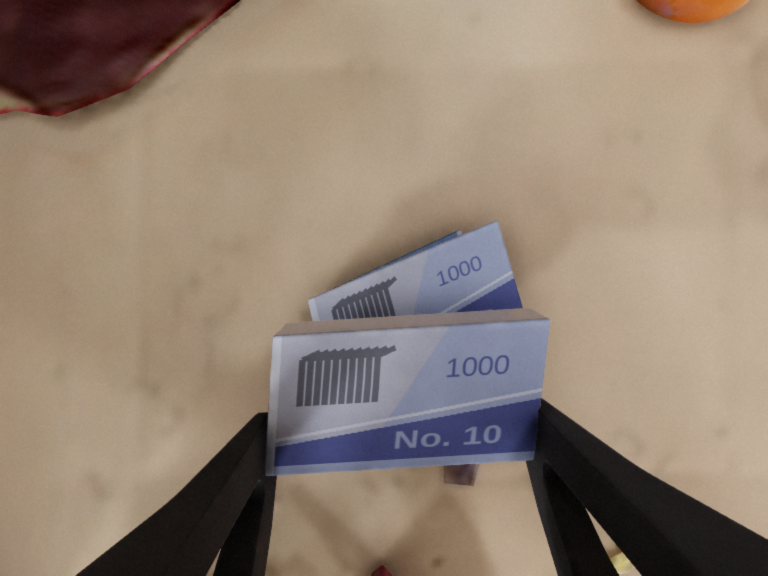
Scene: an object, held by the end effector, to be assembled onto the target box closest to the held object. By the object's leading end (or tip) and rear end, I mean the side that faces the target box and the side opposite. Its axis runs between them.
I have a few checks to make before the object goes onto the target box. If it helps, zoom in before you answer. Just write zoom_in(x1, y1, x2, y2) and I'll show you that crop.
zoom_in(180, 106, 650, 576)
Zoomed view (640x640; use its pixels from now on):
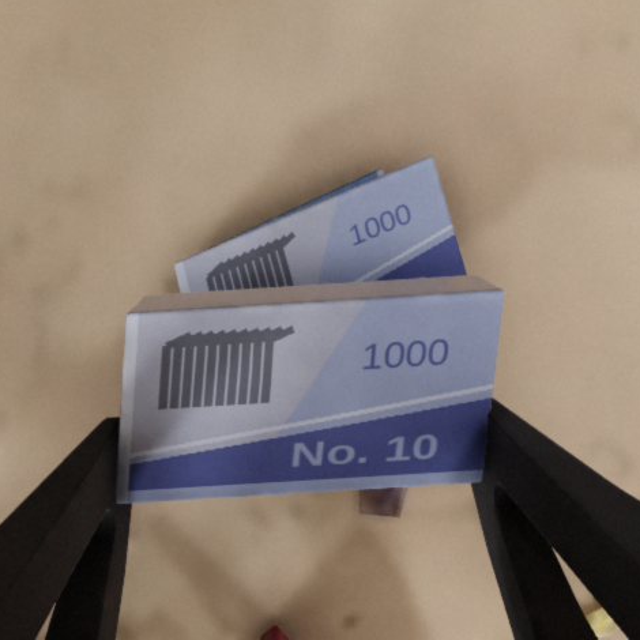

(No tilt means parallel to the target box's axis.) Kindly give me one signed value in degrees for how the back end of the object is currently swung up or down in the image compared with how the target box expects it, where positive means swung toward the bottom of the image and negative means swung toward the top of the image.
+9.1°

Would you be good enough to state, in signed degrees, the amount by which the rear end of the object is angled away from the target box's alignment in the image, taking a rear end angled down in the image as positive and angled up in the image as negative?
+9.1°

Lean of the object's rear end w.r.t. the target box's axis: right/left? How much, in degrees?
1.6° right

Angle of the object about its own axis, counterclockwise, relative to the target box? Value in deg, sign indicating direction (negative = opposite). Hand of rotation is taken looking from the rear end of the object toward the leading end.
-19.2

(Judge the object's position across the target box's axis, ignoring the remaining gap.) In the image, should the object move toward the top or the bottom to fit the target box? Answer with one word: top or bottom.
top

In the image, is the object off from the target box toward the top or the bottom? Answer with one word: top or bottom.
bottom
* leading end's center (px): (301, 371)
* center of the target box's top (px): (320, 282)
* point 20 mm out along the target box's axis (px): (326, 287)
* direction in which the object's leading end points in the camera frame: [-0.01, -0.14, 0.99]

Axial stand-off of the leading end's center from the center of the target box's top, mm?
Unclear when looking along the axis: about 7 to 21 mm. A side view would settle it.
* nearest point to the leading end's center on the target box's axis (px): (326, 287)
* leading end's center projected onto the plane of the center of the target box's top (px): (299, 354)
